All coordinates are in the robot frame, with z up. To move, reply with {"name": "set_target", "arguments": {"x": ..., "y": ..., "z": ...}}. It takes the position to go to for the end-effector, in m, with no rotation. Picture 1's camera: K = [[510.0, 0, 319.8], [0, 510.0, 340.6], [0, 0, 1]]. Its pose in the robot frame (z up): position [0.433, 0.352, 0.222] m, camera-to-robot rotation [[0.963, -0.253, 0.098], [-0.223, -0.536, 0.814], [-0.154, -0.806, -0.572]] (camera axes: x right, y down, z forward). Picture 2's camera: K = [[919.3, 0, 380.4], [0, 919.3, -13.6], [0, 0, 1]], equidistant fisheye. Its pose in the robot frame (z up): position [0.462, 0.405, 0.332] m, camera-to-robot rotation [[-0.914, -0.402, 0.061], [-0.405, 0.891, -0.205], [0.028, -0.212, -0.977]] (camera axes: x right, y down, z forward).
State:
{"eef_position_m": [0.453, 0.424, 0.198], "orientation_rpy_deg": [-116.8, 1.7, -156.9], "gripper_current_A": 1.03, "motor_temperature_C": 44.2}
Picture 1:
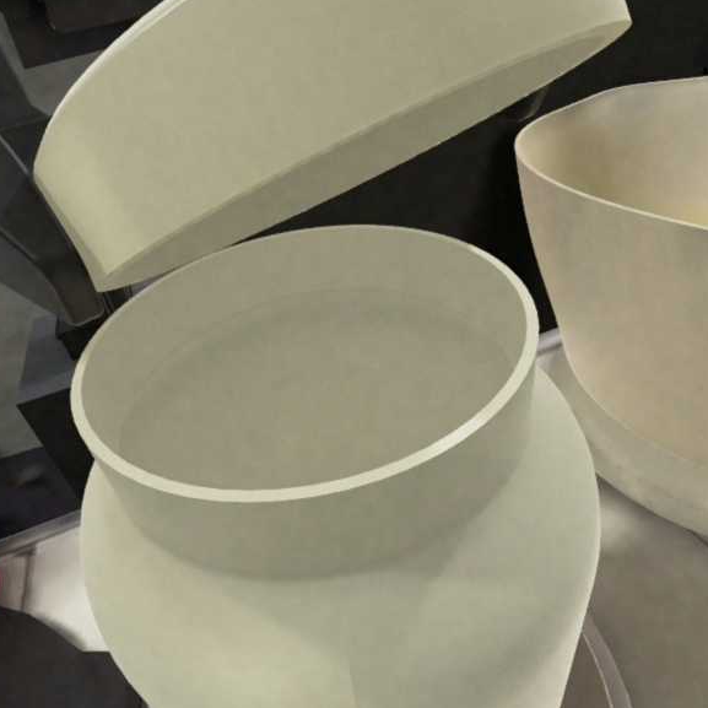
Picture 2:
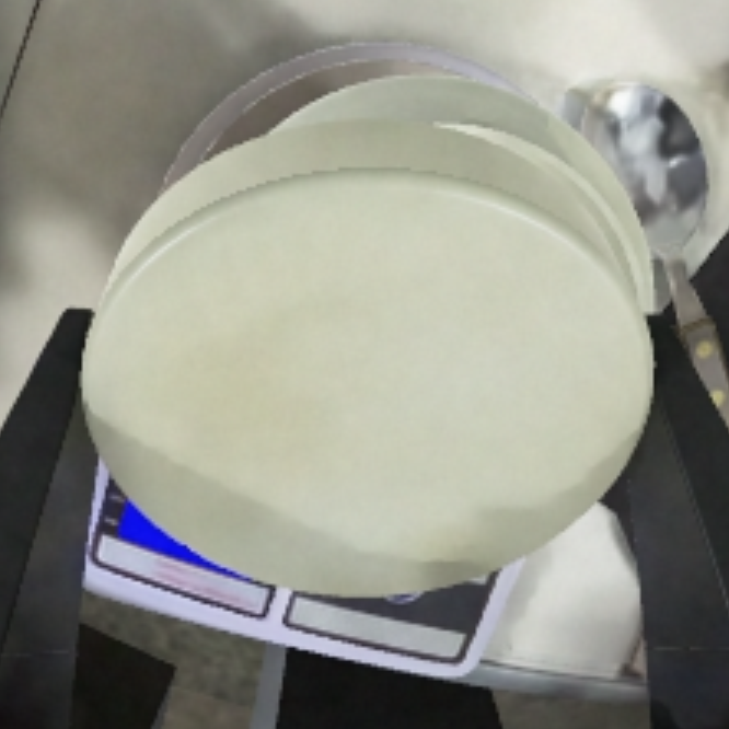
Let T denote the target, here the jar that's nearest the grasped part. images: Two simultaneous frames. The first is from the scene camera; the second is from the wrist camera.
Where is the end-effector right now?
[0.453, 0.424, 0.198]

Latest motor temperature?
44.2 C
